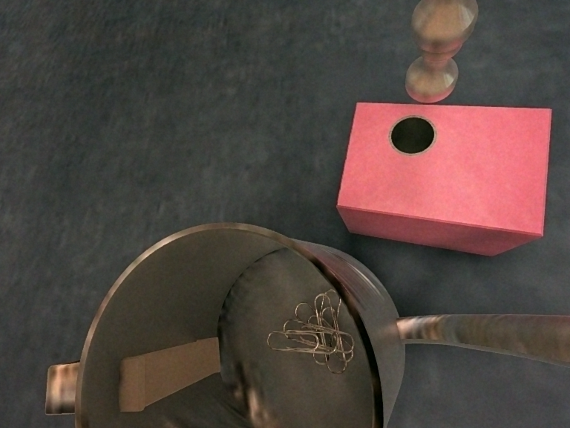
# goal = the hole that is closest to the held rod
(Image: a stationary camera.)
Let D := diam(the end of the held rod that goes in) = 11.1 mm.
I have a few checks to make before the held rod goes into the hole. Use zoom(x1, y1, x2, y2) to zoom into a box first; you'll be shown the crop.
zoom(280, 0, 500, 220)
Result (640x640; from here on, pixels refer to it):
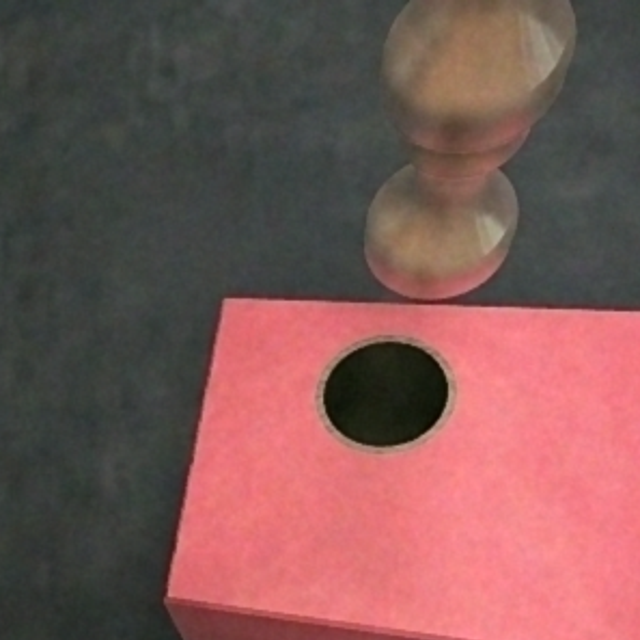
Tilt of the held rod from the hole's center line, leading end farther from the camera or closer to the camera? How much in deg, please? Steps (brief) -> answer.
If it were straight, the held rod would be seen about 35° from end-on
It's seen about 36° from end-on
Its top leans 36 - 35 = 1° farther from the camera, so its leading end points closer to the camera
So: 1° closer
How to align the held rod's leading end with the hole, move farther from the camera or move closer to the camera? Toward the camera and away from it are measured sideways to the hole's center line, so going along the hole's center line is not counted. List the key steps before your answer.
Leading end at (434, 245), hole at (384, 393)
Gap along the axis ≈ 21.3 mm
Pushed straight in, it lands at (406, 375)
Its miss has a component of 20.1 px farther from the camera
Scale that way ≈ 9.04 px/mm
Offset = 20.1 / 9.04 = 2.2 mm
So: closer
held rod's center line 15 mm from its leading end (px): (467, 101)
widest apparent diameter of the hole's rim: 126 px
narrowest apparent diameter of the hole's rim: 104 px
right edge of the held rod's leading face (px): (508, 249)
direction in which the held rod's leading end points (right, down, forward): [0.27, 0.26, 0.93]
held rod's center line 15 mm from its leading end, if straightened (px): (464, 104)
